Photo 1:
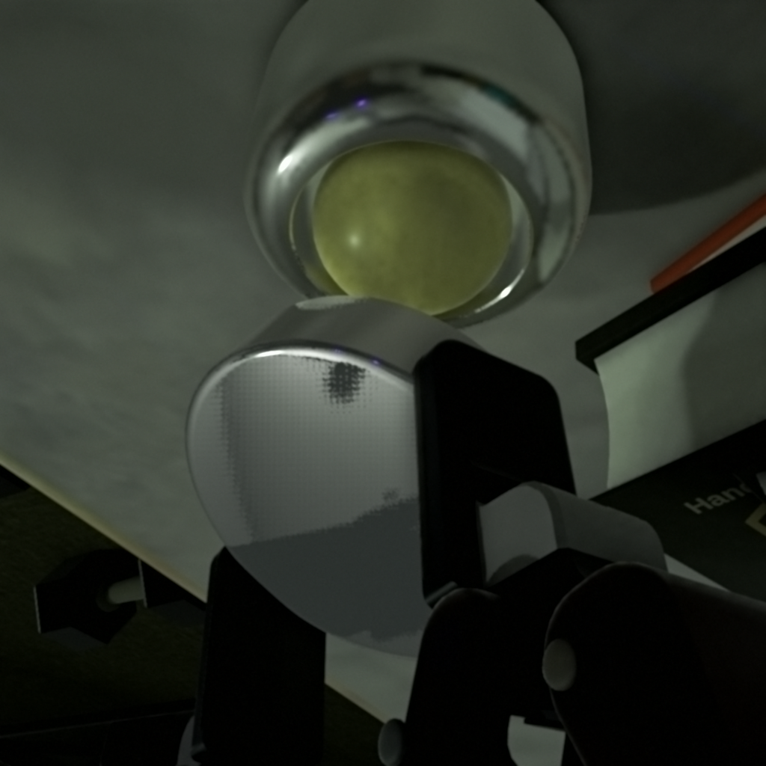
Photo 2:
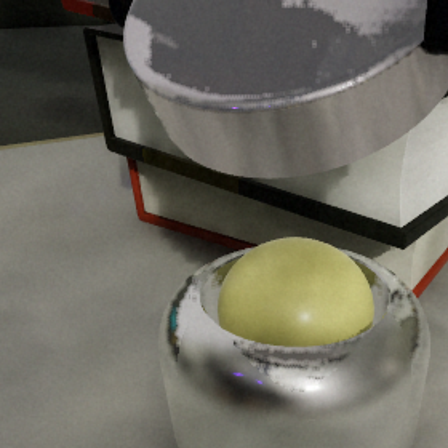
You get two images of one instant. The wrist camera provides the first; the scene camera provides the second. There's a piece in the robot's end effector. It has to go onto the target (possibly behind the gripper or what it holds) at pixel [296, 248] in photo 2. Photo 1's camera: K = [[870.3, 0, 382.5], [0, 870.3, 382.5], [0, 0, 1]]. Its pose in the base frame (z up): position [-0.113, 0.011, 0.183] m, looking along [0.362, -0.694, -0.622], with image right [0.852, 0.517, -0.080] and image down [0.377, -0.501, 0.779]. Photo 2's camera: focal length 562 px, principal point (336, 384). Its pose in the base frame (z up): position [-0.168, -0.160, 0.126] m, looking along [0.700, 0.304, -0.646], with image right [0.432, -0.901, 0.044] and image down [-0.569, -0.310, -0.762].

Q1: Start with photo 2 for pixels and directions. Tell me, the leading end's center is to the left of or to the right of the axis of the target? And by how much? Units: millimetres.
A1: Right, 1.6 mm

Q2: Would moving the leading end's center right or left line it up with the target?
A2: Left

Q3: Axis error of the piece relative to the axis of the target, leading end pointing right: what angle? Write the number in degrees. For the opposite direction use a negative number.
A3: 14

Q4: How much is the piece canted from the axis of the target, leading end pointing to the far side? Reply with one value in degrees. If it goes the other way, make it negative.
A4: 23

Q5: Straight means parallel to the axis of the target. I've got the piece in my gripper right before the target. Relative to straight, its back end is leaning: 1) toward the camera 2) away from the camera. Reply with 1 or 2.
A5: 1

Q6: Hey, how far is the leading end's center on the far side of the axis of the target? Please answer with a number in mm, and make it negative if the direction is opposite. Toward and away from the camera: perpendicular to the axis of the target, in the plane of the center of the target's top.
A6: -0.4

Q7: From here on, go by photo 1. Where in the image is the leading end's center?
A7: (387, 463)

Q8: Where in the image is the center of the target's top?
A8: (406, 284)

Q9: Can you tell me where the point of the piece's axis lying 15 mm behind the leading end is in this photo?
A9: (346, 518)

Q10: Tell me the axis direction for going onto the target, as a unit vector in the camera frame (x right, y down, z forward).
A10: [0.08, -0.78, 0.62]

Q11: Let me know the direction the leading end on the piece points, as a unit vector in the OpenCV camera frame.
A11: [0.44, -0.51, 0.74]

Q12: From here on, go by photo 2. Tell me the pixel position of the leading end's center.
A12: (303, 62)

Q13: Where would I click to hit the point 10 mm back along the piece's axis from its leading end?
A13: (291, 12)

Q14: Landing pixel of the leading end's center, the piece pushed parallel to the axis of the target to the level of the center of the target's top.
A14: (302, 248)

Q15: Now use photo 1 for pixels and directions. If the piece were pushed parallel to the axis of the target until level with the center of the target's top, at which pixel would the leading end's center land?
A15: (403, 289)

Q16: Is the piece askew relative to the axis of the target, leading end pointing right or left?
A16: Right

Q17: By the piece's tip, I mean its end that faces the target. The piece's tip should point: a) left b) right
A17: a
